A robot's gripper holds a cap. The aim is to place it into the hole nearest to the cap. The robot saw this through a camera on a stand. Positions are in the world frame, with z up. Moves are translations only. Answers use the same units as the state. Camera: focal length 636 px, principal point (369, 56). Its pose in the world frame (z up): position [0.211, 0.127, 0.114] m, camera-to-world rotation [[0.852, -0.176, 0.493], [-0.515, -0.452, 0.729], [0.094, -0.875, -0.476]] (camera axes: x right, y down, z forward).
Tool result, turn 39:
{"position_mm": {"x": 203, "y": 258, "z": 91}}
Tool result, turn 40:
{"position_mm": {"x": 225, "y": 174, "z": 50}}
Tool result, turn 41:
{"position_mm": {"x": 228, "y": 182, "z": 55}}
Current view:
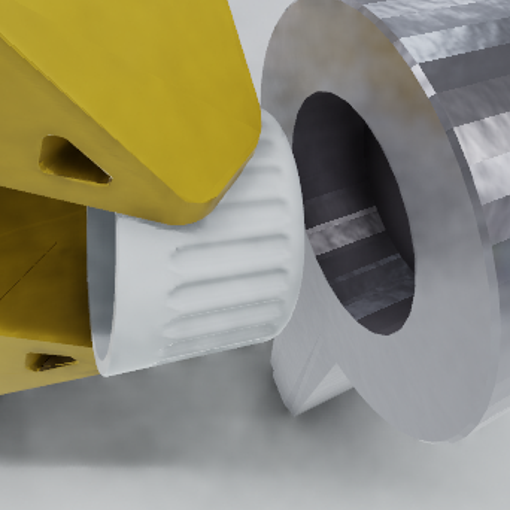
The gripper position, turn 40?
{"x": 225, "y": 174, "z": 50}
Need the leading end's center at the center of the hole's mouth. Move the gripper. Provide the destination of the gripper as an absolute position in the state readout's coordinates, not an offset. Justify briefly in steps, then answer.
Now at {"x": 228, "y": 182, "z": 55}
Move by {"x": 8, "y": -7, "z": 4}
x: 228 + 8 = 236
y: 182 - 7 = 175
z: 55 + 4 = 59
Final answer: {"x": 236, "y": 175, "z": 59}
